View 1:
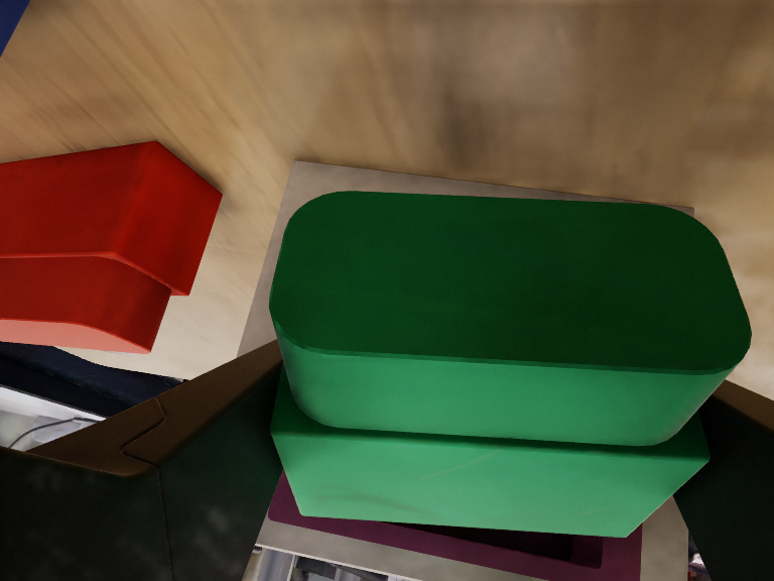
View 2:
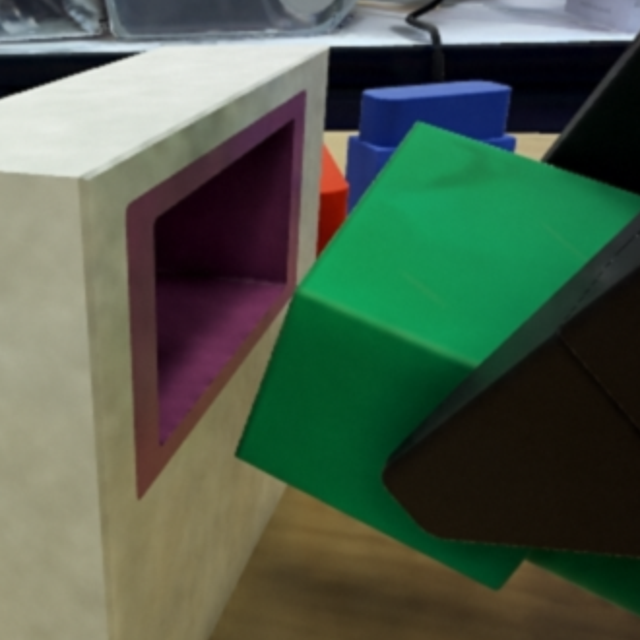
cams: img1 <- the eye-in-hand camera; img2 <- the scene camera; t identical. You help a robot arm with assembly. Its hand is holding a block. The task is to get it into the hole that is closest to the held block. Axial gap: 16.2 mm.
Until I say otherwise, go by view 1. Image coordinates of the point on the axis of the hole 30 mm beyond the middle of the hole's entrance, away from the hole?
(462, 441)
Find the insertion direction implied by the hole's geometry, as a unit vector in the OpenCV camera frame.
[0.09, 0.37, 0.93]
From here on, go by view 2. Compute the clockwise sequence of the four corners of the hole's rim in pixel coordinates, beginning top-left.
(153, 220), (294, 117), (286, 286), (159, 449)
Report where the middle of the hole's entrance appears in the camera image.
(236, 261)
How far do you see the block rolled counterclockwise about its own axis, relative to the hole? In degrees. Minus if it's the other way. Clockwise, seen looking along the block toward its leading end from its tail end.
8
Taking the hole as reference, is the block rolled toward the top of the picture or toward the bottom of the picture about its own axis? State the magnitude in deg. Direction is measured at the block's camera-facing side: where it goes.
down, 8°
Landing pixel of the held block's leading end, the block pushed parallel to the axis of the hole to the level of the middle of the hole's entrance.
(235, 262)
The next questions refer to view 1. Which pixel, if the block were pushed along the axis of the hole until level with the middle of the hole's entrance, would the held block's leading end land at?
(459, 457)
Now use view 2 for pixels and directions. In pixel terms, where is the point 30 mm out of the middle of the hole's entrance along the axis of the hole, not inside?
(426, 283)
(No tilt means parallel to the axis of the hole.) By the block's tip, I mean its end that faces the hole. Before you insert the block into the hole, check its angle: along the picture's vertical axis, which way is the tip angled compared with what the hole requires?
Up
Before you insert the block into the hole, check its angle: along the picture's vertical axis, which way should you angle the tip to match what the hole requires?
Down
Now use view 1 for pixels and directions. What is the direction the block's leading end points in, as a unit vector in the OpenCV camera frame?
[0.00, 0.61, 0.79]
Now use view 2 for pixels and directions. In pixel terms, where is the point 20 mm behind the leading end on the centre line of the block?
(459, 325)
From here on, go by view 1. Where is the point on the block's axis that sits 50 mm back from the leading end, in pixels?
(494, 307)
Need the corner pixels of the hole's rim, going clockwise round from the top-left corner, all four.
(337, 362), (611, 409), (601, 570), (303, 507)
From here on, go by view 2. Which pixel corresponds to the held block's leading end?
(333, 273)
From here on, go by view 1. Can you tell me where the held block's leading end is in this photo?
(461, 449)
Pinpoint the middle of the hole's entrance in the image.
(458, 458)
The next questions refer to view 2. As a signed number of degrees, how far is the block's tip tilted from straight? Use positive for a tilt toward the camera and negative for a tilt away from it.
+5°
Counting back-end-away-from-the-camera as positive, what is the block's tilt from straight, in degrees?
5 degrees
